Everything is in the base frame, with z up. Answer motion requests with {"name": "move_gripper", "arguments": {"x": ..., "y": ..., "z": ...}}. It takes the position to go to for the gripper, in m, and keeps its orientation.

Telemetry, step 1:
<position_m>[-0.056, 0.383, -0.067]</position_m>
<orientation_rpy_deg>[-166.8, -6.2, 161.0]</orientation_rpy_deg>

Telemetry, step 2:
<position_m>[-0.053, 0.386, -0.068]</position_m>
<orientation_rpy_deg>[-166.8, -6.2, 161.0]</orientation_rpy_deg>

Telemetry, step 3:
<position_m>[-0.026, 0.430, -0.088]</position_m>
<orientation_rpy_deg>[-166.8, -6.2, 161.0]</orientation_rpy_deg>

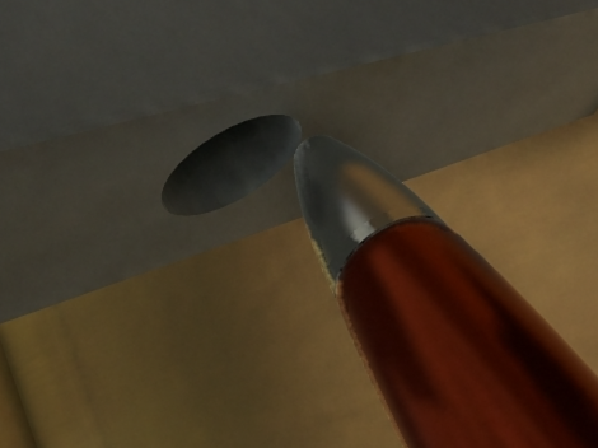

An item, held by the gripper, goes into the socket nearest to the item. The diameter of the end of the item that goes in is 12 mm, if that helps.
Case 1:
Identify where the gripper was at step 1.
[-0.056, 0.383, -0.067]

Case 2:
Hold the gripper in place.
{"name": "move_gripper", "arguments": {"x": -0.026, "y": 0.430, "z": -0.088}}
